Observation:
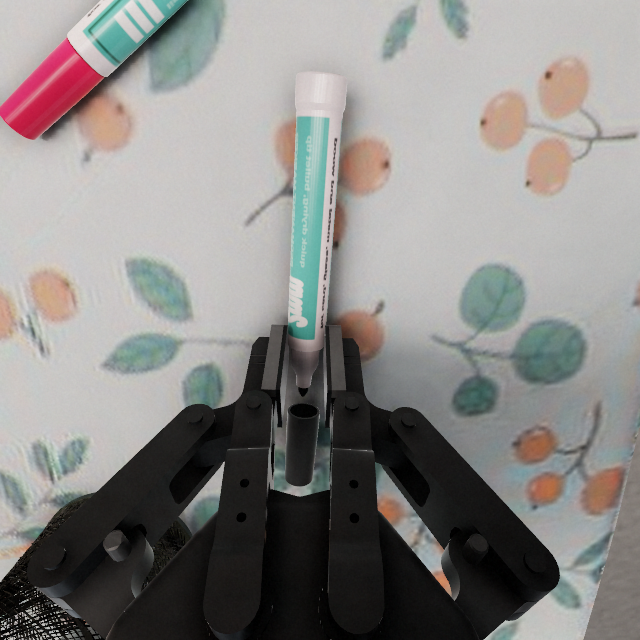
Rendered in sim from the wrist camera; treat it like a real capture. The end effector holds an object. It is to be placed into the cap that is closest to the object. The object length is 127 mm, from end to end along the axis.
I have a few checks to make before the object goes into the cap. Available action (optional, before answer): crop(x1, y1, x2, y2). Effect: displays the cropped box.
crop(240, 350, 360, 470)
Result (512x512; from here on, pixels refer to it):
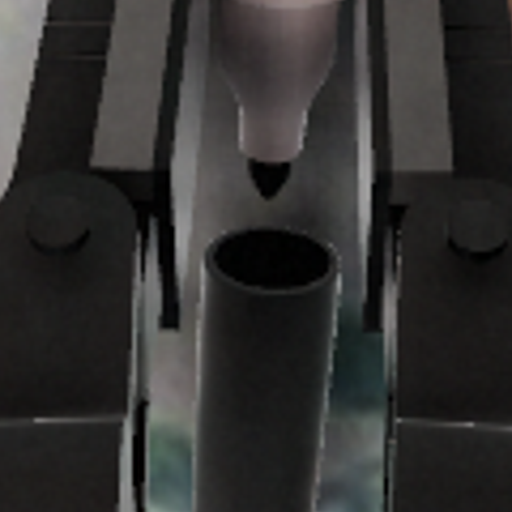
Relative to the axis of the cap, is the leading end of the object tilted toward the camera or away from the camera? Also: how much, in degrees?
away, 5.2°
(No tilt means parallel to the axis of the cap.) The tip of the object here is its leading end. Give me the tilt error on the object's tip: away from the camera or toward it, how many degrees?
Away from the camera, 5.2°
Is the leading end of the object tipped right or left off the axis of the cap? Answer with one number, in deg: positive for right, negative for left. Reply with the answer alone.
0.7
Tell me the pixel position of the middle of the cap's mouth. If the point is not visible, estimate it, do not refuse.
(272, 258)
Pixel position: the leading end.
(268, 195)
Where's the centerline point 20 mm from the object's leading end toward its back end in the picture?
(277, 29)
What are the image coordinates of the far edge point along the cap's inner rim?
(274, 229)
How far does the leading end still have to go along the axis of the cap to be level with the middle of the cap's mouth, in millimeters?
8.8 mm
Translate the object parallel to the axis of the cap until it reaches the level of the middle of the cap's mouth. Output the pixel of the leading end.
(262, 268)
